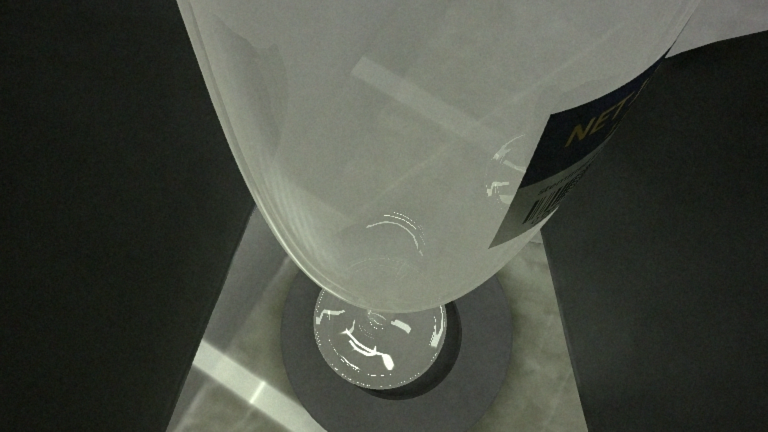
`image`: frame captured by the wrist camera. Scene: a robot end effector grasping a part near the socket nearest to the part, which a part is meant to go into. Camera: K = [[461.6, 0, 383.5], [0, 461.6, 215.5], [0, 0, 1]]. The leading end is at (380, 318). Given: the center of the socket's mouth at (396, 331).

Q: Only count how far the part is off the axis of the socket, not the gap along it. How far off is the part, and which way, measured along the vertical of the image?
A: 7 mm toward the top
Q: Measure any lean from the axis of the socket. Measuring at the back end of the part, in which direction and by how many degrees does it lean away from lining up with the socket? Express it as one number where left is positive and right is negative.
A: -3°
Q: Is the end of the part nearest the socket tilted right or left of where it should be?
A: left
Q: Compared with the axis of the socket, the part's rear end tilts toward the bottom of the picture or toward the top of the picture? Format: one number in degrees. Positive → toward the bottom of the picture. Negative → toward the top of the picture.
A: -14
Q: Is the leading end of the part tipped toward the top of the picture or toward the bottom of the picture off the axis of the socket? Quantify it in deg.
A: 14 degrees down
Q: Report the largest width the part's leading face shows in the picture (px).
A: 133
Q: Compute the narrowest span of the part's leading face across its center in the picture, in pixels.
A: 132
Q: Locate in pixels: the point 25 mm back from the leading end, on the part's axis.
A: (381, 308)
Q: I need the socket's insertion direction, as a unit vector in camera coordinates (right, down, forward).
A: [0.01, 0.16, 0.99]
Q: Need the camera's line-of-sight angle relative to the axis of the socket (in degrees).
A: 5
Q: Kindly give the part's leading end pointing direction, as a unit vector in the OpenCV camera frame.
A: [-0.03, 0.39, 0.92]
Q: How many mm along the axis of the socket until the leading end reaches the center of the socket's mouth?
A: Hard to tell when looking along the axis: probably 0 to 16 mm. A side view would settle it.
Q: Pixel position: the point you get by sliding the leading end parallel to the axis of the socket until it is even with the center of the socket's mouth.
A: (380, 318)
